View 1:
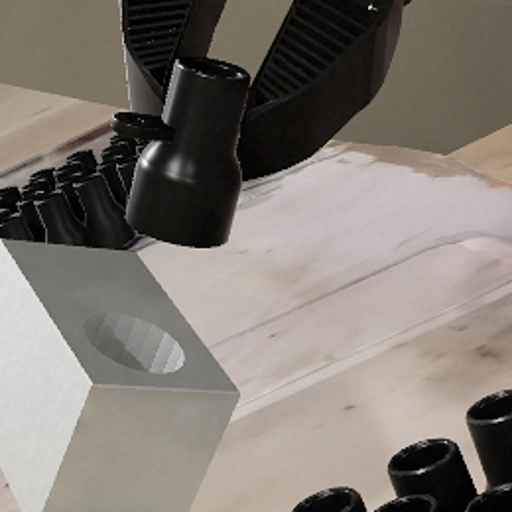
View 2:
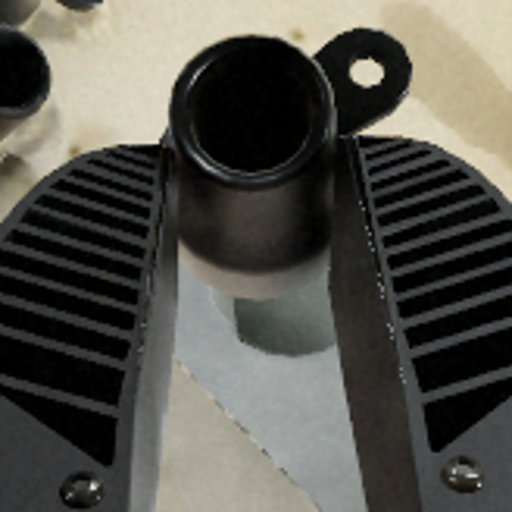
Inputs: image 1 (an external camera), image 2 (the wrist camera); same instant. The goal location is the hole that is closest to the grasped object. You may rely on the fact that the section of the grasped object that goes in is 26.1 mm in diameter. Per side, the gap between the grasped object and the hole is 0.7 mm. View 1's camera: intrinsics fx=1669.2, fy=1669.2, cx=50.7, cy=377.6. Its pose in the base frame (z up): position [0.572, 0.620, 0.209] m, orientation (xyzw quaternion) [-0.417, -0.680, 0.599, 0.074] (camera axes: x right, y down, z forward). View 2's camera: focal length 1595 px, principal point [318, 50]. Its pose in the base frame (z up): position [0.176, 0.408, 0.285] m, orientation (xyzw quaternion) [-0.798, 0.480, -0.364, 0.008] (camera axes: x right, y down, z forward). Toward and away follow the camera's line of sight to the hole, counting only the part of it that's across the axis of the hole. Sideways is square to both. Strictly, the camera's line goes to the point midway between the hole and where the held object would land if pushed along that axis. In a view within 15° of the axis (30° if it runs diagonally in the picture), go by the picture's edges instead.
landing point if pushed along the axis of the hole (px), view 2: [298, 268]
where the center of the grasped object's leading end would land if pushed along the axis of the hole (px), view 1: [132, 340]
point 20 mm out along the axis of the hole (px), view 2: [271, 230]

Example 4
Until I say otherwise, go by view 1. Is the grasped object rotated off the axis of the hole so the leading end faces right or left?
right

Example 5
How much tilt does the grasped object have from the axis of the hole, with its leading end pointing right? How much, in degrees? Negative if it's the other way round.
8
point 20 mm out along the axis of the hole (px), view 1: [160, 277]
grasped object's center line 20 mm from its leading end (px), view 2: [255, 161]
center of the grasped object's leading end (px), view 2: [259, 202]
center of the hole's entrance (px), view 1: [134, 342]

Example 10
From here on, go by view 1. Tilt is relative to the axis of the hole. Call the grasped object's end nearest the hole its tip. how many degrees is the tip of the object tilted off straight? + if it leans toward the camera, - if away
+5°

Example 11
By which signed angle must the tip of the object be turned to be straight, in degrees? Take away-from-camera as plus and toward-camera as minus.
+5°
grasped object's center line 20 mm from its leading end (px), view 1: [194, 151]
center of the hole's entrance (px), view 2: [294, 267]
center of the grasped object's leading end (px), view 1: [177, 227]
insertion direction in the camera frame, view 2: [0.15, 0.38, 0.91]
